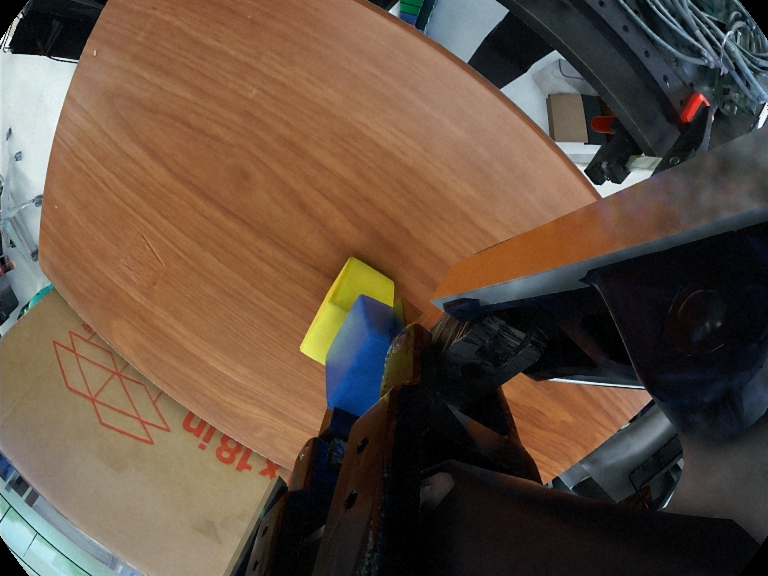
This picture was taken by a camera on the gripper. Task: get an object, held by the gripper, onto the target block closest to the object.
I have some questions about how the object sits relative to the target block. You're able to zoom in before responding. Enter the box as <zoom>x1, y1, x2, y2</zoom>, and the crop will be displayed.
<zoom>260, 160, 540, 440</zoom>
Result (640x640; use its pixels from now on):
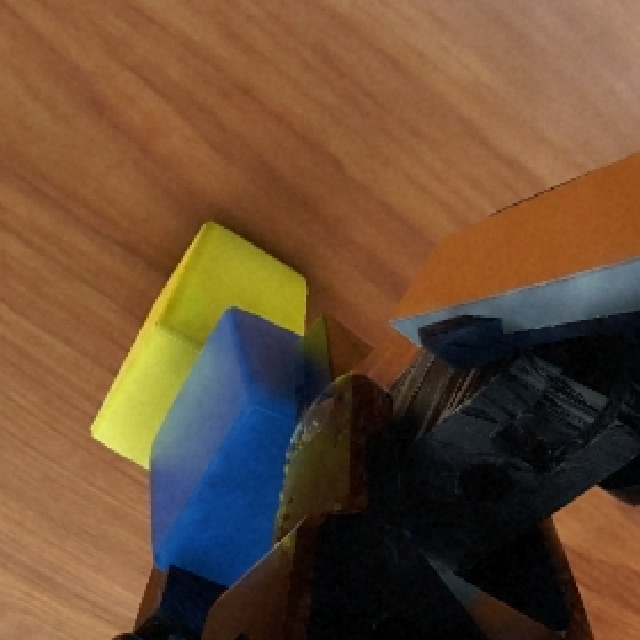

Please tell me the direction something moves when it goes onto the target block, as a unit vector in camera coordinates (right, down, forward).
[0.05, -0.40, 0.92]

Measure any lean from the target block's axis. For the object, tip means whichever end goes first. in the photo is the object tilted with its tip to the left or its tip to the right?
left

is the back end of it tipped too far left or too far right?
right

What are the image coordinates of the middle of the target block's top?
x=189, y=425

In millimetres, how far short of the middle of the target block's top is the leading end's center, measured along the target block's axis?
4 mm

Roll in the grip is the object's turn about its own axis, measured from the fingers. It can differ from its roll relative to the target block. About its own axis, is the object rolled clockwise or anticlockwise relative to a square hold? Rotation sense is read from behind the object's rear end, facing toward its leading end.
Anticlockwise

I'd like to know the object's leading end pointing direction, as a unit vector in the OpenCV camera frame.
[-0.17, -0.36, 0.92]

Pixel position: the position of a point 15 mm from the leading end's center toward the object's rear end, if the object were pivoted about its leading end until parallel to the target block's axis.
x=258, y=464

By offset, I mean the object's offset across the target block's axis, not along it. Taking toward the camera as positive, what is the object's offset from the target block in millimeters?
9 mm

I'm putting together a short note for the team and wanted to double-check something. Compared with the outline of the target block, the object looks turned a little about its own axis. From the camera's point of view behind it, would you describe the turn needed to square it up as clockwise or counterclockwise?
Clockwise

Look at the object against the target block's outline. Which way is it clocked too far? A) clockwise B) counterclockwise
B

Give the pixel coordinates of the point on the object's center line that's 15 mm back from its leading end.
x=280, y=460

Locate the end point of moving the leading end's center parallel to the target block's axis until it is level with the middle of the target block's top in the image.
x=267, y=397

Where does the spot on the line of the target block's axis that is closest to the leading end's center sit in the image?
x=185, y=438

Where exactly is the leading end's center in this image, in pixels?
x=265, y=410

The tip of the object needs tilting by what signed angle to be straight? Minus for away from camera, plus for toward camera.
+4.8°

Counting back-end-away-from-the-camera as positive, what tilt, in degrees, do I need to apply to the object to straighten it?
4.8 degrees
